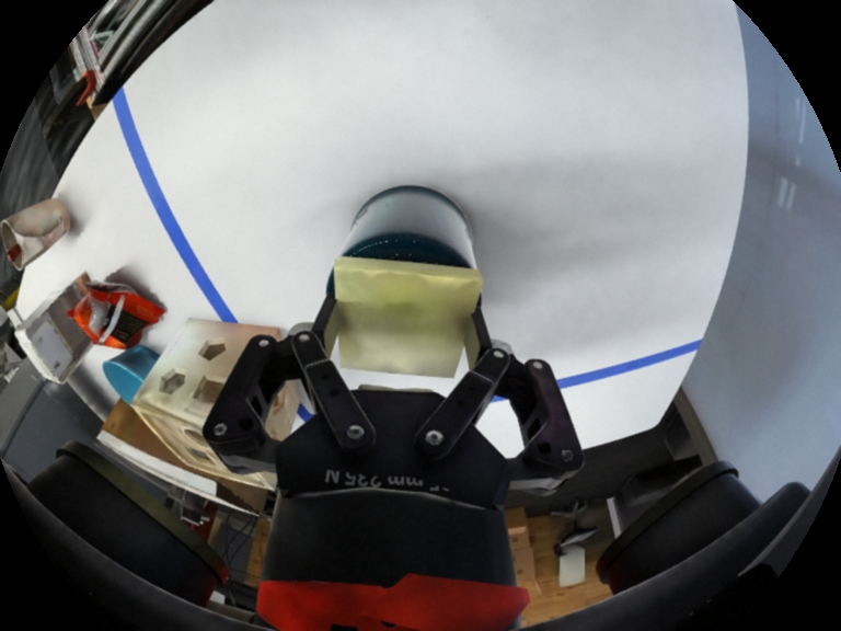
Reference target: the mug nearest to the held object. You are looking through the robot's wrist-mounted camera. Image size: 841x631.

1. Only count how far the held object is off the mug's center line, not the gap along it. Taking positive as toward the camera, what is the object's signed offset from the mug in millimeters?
-4.4 mm
